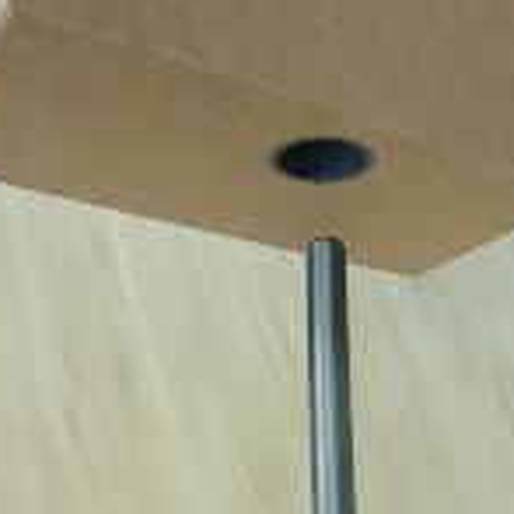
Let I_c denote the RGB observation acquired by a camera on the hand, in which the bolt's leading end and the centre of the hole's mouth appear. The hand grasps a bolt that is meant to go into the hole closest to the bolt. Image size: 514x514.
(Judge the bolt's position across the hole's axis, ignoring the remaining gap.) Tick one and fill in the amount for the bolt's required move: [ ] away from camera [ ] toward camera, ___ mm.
Away from camera, 3 mm

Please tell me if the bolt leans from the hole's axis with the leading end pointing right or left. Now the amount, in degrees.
left, 1 deg

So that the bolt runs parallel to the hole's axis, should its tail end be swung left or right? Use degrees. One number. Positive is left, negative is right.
1
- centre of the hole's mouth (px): (322, 161)
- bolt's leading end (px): (325, 242)
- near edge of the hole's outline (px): (322, 139)
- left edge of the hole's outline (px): (277, 161)
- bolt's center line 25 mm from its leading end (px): (333, 478)
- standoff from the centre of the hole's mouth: 11 mm
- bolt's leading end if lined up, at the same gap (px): (323, 253)
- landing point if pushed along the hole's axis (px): (324, 147)
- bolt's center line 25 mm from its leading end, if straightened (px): (330, 479)
